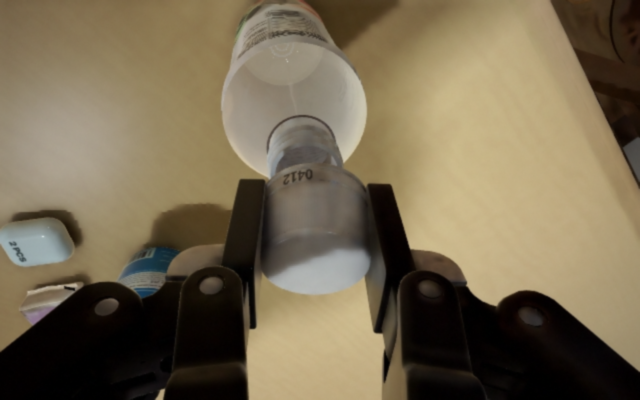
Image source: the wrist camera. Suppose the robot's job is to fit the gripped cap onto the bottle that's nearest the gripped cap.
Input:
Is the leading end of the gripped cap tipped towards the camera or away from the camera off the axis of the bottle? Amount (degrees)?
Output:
Towards, 13 degrees
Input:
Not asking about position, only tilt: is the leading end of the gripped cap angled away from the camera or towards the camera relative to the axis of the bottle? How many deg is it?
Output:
Towards, 13 degrees
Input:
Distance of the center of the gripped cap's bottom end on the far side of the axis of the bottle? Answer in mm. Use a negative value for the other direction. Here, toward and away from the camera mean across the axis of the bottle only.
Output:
-1.9
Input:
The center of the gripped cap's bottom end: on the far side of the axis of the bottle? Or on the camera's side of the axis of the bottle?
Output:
Camera's side
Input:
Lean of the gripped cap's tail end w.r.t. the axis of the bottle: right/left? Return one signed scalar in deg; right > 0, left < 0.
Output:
-8
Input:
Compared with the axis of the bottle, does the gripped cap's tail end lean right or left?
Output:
Left
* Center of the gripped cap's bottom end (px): (314, 202)
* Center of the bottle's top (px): (306, 174)
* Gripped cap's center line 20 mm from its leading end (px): (315, 256)
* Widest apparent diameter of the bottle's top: 73 px
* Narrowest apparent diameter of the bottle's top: 63 px
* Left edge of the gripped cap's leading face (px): (261, 207)
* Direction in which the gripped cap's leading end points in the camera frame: [-0.02, -0.73, 0.69]
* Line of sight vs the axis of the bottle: 30 degrees
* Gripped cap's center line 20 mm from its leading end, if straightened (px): (322, 243)
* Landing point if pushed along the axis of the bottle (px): (307, 169)
